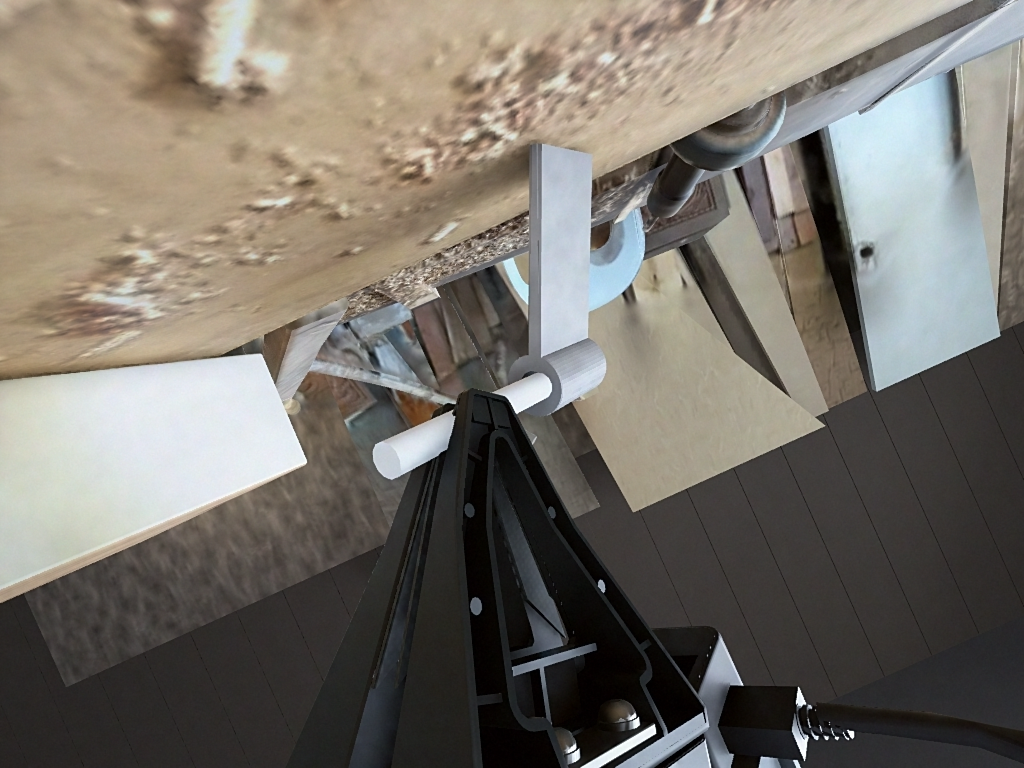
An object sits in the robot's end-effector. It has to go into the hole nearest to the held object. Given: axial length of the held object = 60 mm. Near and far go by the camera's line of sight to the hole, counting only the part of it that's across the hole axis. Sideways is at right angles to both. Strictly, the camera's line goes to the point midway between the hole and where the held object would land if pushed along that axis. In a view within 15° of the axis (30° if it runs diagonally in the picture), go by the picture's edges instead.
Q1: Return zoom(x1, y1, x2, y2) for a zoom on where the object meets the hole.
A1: zoom(490, 330, 590, 430)
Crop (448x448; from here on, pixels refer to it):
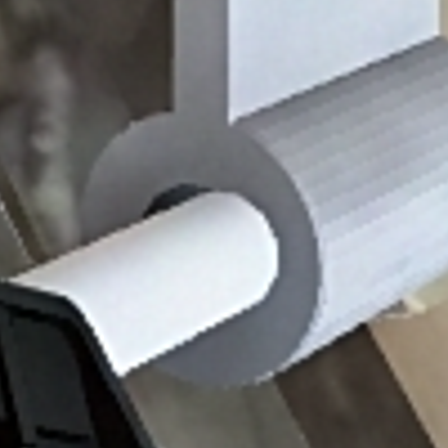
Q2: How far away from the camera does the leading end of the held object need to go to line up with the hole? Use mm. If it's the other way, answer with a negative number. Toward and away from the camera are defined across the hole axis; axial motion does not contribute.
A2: +4.1
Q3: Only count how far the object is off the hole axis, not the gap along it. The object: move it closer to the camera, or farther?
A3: Farther
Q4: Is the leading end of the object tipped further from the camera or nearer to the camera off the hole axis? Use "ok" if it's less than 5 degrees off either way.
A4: ok
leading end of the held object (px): (224,250)
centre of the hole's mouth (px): (196,251)
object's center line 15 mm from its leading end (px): (96,312)
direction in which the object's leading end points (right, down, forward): [0.55, -0.24, 0.80]
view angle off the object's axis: 34 degrees
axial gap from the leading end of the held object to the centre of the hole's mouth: 2.7 mm
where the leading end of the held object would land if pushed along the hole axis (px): (245,239)
